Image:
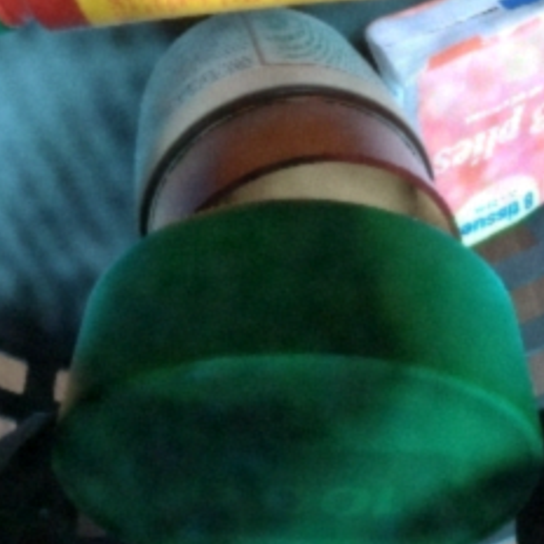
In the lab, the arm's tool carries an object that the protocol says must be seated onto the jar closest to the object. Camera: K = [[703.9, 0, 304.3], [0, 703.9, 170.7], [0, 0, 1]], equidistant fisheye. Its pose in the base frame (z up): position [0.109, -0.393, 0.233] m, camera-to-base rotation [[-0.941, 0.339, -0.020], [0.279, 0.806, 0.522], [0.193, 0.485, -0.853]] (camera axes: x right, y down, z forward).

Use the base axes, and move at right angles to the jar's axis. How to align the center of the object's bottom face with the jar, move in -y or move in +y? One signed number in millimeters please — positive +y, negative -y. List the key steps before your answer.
Move right ≈ 5.9 mm, along [-1.00, 0.07, 0.00]
Move away from the camera ≈ 6.8 mm, along [0.07, 1.00, 0.00]
y: 5.9 × 0.07 + 6.8 × 1.0 = 7.2 mm
Answer: +7.2

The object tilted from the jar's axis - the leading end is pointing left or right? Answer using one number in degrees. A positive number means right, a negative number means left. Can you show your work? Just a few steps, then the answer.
Leading end at [299, 364]
20 mm back along its center line: [298, 478]
If it were straight, that would be at [327, 465]
The difference has a component of 32.6 px left
At about 7.34 px/mm, that's 32.6 / 7.34 = 4.4 mm
Its tail end leans asin(4.4 / 20) = 13° that way, so its leading end points right
Answer: +13

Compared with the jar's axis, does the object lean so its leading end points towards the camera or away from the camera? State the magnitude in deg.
5 degrees towards

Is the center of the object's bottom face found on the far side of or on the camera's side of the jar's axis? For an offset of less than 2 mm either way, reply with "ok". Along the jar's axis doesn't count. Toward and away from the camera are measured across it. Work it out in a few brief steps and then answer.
Leading end at [299, 364], jar at [315, 294]
Gap along the axis ≈ 22.8 mm
Pushed straight on, it lands at [276, 276]
Its miss has a component of 28.2 px towards the camera
Scale that way ≈ 4.17 px/mm
Offset = 28.2 / 4.17 = 6.8 mm
Answer: camera's side

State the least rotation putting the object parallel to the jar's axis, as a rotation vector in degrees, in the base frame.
[4, -13, 0]

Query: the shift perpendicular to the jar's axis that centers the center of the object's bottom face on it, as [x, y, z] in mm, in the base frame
[-5.4, 7.2, 0.0]

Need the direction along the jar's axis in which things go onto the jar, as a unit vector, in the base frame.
[0.00, 0.00, -1.00]
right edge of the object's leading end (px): [516, 334]
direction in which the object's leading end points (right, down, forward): [0.01, -0.60, 0.80]
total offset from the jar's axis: 9.0 mm
